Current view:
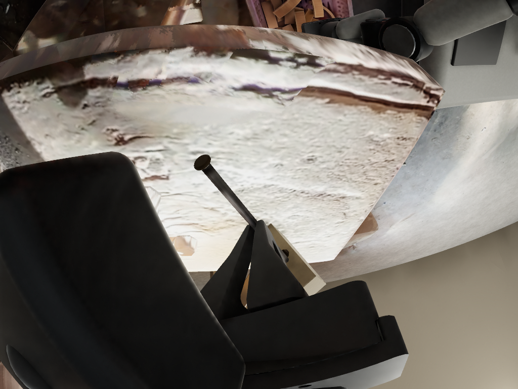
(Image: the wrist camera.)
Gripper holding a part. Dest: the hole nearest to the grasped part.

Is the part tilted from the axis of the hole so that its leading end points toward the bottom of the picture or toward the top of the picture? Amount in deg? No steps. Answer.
down, 4°
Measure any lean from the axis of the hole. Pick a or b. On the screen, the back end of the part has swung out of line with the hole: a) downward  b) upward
b
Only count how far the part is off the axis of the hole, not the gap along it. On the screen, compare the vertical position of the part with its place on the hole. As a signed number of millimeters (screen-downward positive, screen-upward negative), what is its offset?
+7.0 mm
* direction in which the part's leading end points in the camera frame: [0.40, 0.56, 0.72]
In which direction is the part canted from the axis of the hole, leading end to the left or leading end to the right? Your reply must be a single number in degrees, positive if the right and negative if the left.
-4
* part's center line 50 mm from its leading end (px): (261, 231)
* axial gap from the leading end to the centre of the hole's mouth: 4.2 mm
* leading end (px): (285, 260)
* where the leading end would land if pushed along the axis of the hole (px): (287, 261)
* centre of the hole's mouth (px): (284, 254)
